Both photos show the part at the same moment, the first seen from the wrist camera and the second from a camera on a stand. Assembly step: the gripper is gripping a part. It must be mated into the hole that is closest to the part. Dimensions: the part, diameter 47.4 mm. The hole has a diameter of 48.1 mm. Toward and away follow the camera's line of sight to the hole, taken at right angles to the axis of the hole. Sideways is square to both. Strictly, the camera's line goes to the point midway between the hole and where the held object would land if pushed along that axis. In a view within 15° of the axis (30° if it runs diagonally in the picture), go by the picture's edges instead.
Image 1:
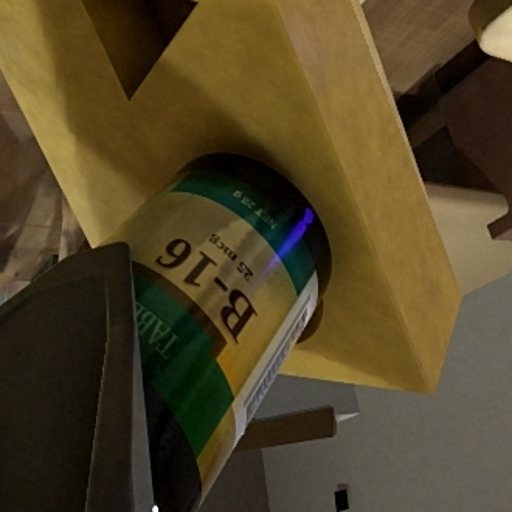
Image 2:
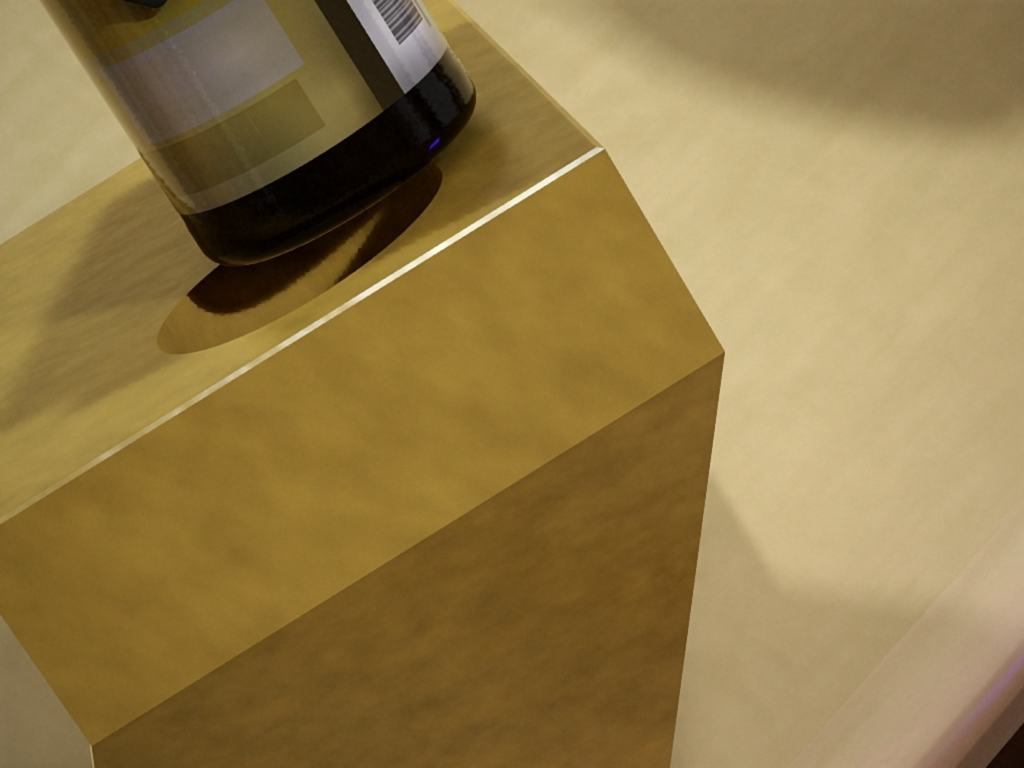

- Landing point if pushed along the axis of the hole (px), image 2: (353, 191)
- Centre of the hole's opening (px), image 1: (242, 275)
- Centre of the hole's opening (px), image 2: (298, 257)
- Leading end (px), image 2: (350, 186)
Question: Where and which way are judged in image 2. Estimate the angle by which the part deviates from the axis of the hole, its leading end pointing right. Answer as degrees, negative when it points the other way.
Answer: 1
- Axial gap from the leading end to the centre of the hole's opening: 0.9 mm
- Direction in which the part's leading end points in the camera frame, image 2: [0.51, 0.81, 0.28]
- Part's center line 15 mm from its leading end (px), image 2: (296, 101)
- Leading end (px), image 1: (252, 227)
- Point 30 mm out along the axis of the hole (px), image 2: (188, 83)
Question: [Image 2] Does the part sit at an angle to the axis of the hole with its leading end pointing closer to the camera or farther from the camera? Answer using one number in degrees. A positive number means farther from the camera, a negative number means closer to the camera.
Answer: -2
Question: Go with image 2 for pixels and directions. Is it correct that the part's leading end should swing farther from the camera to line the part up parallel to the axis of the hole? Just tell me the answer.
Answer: Yes
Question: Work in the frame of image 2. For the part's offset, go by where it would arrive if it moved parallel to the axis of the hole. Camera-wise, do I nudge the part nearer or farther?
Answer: nearer
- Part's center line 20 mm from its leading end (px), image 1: (210, 279)
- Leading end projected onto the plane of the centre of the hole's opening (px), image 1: (254, 225)
